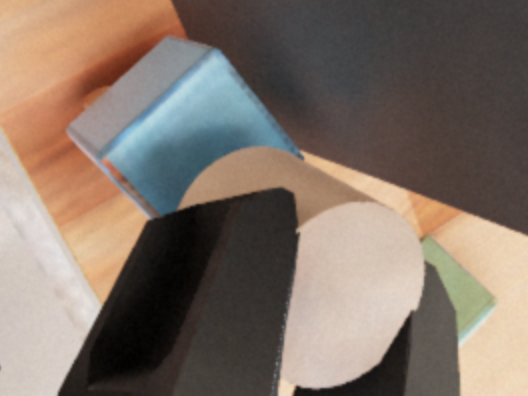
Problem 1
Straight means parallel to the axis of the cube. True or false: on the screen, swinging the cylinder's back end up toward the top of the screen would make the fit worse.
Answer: False
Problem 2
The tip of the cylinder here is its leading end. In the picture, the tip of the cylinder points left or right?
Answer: left
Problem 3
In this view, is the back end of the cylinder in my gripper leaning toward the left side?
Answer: No
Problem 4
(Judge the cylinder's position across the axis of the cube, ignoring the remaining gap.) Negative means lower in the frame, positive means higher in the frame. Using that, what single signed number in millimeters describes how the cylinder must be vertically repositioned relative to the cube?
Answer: +8.6 mm
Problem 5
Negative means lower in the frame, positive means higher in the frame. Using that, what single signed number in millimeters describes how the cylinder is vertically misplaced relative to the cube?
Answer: -8.6 mm
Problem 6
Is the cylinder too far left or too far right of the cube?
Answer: right
